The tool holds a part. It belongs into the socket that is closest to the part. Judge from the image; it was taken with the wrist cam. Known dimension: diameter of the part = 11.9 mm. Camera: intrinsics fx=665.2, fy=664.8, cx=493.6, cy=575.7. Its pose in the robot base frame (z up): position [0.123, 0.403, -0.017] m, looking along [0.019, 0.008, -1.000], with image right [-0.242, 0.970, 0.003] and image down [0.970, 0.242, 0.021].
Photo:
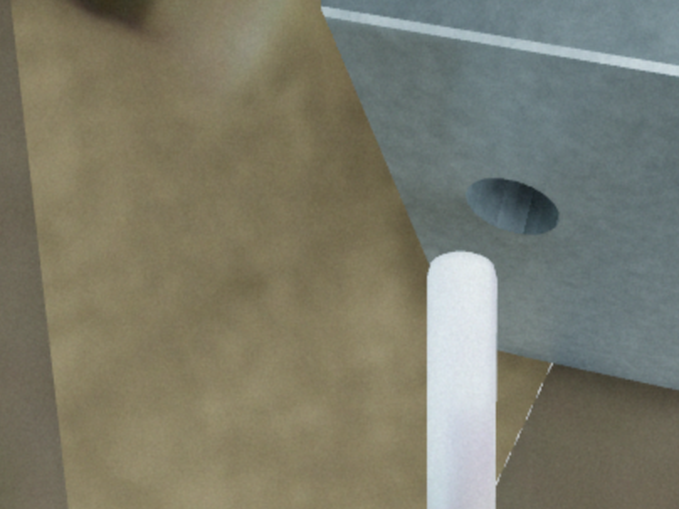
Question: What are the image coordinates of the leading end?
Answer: [462, 264]
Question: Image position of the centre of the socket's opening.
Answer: [512, 208]
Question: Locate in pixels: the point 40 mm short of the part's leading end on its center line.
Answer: [461, 493]
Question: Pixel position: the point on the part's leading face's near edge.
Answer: [464, 246]
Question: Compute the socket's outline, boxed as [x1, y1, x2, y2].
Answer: [465, 178, 559, 234]
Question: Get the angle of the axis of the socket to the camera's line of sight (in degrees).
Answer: 63°
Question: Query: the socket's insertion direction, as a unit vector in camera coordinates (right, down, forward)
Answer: [0.24, -0.97, -0.02]
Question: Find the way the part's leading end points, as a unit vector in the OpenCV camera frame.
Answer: [0.00, -1.00, 0.04]
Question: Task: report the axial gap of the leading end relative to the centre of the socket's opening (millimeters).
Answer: 10.4 mm
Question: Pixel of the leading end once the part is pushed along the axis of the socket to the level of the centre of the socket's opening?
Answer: [476, 205]
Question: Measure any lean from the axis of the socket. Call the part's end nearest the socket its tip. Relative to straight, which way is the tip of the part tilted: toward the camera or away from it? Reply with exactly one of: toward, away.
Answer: away
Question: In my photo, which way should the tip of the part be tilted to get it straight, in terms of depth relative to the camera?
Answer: Toward the camera
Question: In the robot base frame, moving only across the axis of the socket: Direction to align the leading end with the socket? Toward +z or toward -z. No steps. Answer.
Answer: +z
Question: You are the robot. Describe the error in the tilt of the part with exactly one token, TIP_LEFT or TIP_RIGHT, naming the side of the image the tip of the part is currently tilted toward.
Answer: TIP_LEFT
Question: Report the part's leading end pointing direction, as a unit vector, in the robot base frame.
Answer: [-0.97, -0.24, -0.06]
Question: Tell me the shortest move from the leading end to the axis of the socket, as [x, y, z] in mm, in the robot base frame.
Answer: [0.0, 6.4, 2.0]
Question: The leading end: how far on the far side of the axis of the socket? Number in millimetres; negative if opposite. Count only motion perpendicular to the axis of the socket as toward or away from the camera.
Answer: 2.8
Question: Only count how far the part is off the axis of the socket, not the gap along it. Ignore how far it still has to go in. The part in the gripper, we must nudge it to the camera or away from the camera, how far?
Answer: To the camera, 2.8 mm.
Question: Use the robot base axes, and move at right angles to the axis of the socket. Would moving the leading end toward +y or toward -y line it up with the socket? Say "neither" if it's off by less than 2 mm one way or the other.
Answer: +y
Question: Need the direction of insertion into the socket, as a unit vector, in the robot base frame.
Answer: [-1.00, 0.00, 0.00]
